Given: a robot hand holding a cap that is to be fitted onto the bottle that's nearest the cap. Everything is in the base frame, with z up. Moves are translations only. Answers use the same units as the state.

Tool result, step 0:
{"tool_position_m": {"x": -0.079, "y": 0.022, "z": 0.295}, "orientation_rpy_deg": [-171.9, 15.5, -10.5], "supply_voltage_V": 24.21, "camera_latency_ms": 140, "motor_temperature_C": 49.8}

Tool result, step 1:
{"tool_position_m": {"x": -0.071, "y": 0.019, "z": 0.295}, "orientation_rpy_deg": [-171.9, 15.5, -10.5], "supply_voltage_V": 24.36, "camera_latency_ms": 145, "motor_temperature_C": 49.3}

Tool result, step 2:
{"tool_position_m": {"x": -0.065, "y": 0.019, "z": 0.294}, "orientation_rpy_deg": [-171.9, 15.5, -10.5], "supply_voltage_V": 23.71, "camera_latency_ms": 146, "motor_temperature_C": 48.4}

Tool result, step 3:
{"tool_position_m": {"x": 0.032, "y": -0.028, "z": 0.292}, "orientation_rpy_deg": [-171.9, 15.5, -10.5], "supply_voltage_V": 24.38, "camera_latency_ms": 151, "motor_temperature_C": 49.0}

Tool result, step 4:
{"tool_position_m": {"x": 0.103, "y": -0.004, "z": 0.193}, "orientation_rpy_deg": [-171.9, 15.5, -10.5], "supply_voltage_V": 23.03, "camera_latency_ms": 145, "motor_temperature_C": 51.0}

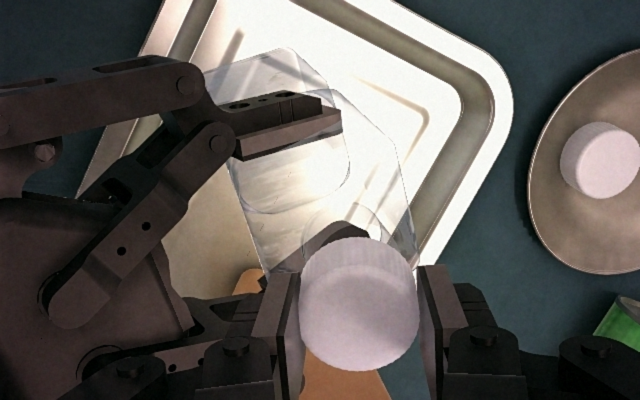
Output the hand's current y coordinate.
-0.004

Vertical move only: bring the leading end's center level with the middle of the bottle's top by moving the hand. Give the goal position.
{"x": 0.103, "y": -0.004, "z": 0.166}

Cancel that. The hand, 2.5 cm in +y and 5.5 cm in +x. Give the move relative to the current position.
{"x": 0.055, "y": 0.025, "z": 0.000}

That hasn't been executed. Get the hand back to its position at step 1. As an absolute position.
{"x": -0.071, "y": 0.019, "z": 0.295}
